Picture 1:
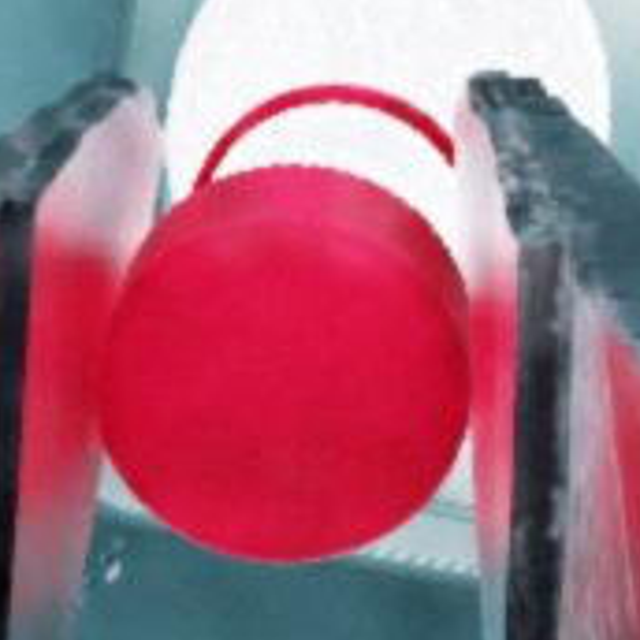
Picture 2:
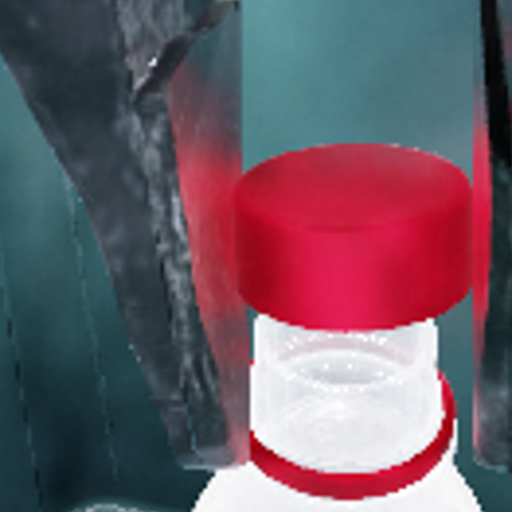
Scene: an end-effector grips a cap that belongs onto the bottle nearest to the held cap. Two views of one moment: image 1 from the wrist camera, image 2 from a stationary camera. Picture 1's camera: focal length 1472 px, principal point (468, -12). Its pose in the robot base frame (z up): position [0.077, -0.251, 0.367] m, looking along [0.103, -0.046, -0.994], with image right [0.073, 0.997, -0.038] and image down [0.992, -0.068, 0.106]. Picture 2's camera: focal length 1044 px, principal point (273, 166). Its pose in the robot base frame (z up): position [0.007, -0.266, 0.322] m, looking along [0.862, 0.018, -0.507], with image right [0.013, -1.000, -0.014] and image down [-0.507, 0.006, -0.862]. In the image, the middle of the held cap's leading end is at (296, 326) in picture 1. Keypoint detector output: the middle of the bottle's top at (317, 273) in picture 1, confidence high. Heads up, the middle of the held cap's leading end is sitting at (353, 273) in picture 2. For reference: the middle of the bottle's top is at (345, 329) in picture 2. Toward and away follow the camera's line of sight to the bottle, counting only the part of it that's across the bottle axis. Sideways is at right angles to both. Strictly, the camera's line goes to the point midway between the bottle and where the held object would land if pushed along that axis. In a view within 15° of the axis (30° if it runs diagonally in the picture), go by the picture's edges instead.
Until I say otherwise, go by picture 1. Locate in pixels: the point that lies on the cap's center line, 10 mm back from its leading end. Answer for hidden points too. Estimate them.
(285, 383)
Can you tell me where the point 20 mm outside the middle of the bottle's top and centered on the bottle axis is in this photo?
(283, 347)
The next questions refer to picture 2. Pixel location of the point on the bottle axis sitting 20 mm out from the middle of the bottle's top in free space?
(348, 205)
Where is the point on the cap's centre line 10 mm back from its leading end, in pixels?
(351, 204)
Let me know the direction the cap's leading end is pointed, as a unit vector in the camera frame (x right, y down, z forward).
[0.06, 0.93, 0.37]
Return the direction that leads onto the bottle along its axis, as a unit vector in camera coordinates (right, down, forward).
[0.01, 0.86, 0.51]
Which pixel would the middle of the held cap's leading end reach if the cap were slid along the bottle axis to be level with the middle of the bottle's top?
(352, 318)
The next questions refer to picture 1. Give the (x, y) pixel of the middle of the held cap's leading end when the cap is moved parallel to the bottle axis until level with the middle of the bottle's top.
(308, 299)
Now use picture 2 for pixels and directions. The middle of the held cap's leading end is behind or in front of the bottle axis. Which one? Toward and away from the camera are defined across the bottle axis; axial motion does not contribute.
Behind
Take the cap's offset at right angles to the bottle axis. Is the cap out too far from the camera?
Yes
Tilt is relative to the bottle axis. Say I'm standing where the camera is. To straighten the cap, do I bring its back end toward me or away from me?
Toward
